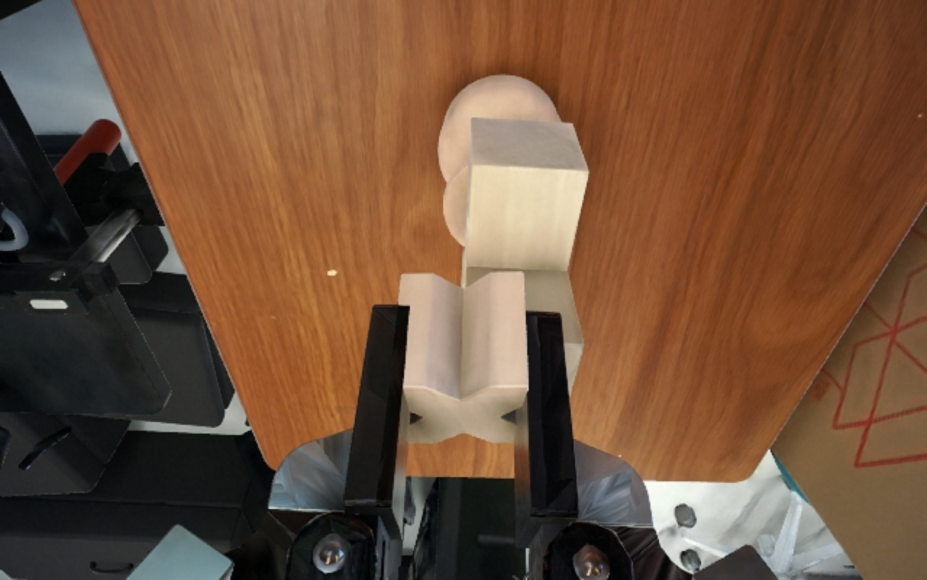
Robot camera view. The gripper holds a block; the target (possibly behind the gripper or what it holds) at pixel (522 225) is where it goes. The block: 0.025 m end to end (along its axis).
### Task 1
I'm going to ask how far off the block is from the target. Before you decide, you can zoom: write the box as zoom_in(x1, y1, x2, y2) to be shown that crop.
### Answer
zoom_in(220, 0, 680, 460)
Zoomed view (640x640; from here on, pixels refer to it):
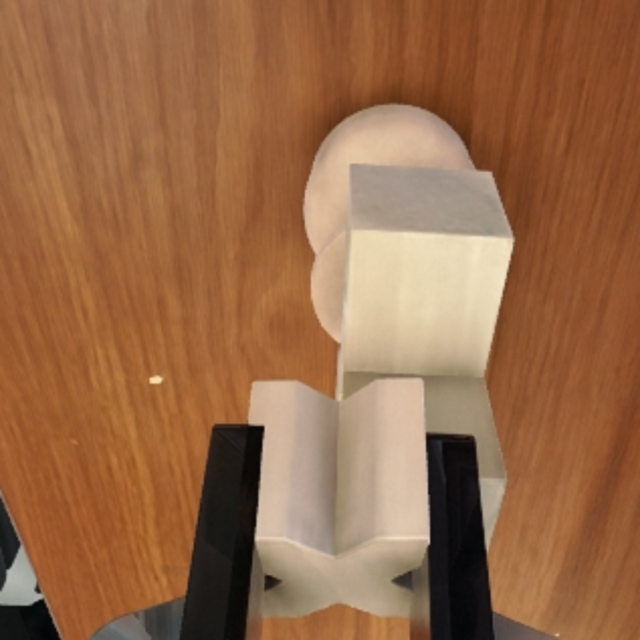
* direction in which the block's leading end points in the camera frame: [0.03, -0.79, 0.61]

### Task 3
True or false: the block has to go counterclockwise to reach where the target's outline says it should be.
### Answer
False.
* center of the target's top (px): [421, 314]
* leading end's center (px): [341, 428]
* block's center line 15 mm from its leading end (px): [338, 516]
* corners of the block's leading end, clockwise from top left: [250, 379], [423, 376], [419, 470], [272, 472]

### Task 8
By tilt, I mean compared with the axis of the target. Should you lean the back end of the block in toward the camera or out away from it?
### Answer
toward

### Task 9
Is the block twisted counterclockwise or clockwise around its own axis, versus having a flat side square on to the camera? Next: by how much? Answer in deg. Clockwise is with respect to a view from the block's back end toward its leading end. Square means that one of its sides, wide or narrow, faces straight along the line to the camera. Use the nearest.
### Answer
4.3° counterclockwise
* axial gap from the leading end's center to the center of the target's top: 37 mm

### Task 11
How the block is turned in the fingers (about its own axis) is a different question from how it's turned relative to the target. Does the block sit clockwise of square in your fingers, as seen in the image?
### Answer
No

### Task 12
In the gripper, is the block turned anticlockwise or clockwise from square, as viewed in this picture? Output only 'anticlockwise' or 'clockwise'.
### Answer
anticlockwise
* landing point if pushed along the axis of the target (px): [345, 292]

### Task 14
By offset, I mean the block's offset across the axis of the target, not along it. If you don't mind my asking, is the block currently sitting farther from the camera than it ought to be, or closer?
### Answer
closer

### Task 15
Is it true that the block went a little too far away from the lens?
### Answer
No
